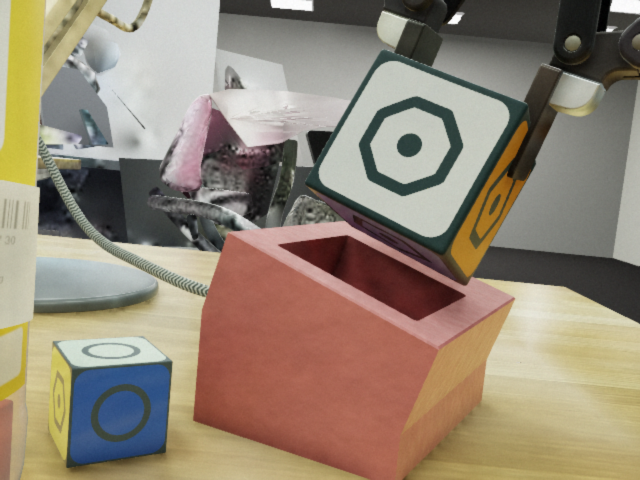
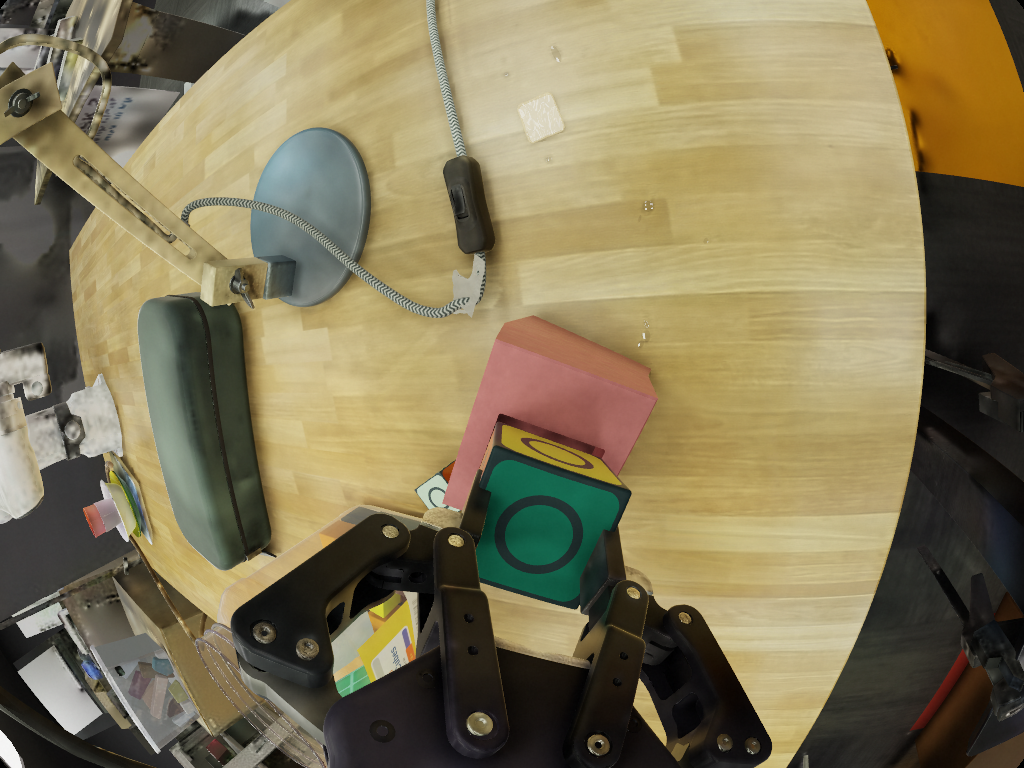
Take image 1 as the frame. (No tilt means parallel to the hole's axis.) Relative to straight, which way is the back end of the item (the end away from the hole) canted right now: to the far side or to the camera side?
Far side
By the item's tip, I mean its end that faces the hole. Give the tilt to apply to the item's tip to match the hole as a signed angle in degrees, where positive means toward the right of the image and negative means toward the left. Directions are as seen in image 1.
+8°
